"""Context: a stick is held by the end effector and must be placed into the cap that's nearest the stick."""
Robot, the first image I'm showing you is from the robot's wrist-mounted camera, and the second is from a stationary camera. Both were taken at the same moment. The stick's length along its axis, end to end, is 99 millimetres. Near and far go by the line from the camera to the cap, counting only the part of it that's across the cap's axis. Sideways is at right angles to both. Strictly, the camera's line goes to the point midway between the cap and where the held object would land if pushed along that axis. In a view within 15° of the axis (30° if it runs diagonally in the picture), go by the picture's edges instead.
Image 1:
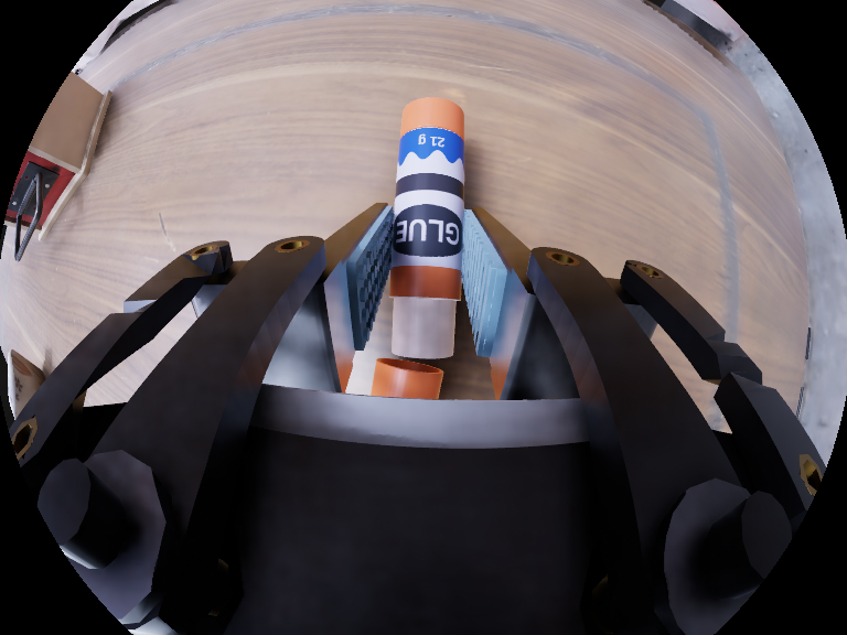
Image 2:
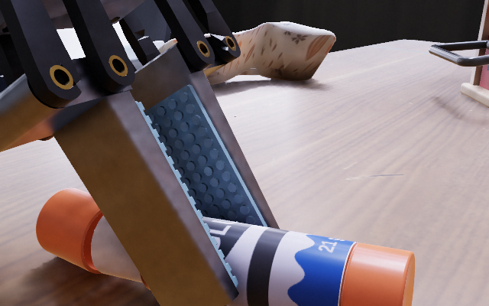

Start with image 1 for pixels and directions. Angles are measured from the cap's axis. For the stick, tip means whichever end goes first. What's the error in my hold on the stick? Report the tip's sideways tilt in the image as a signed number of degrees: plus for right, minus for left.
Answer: 8°
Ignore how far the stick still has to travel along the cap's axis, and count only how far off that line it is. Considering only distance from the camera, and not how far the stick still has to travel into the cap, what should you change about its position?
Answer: Move it farther from the camera
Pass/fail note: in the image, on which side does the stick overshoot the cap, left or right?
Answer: Right
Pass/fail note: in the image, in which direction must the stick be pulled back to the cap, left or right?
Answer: Left
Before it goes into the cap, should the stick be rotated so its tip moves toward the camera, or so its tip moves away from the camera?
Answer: It should be rotated so its tip moves toward the camera.
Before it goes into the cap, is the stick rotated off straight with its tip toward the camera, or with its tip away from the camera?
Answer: It's rotated with its tip away from the camera.
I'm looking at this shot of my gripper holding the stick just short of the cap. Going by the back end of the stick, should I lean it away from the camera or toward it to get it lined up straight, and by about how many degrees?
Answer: Away from the camera, 5°
